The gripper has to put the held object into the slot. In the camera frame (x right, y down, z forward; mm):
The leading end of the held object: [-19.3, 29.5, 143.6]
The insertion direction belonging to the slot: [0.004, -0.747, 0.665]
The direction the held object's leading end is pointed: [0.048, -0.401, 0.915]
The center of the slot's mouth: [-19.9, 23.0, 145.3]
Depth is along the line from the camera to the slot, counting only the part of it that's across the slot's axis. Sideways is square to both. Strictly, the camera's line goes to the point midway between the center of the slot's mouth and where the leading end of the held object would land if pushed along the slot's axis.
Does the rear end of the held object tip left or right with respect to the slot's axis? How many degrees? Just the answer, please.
6° left

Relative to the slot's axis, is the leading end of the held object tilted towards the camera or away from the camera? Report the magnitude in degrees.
24° away

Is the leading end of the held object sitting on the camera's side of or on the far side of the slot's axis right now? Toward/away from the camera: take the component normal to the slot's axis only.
far side

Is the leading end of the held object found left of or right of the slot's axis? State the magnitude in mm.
1.1 mm right
